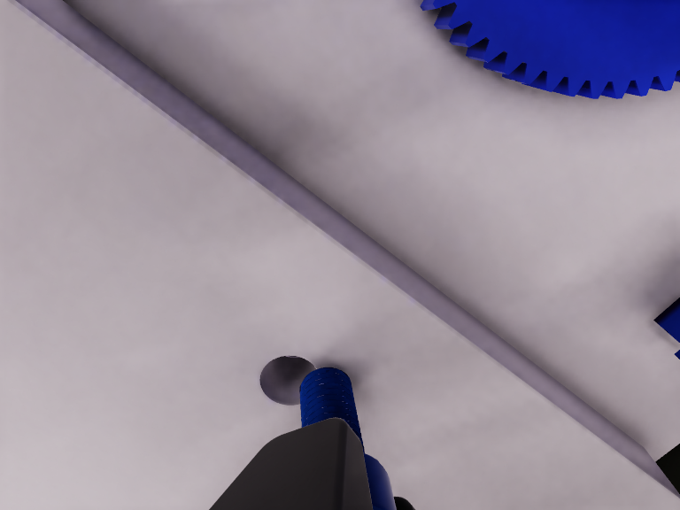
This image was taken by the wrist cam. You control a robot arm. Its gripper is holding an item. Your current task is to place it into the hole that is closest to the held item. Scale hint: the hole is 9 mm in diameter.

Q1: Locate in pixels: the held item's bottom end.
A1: (325, 386)
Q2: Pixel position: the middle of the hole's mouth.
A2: (290, 381)
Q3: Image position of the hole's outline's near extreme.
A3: (290, 357)
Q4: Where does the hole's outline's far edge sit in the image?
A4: (289, 405)
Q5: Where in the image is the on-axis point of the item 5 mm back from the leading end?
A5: (328, 407)
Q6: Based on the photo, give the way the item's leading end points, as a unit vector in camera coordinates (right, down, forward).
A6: [-0.09, -0.39, 0.92]
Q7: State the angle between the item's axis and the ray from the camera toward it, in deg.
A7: 37°
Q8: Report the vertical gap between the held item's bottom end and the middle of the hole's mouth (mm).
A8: 1.3 mm
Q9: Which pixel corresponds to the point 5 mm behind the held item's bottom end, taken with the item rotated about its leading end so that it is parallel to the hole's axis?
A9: (325, 407)
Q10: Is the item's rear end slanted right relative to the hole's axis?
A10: yes
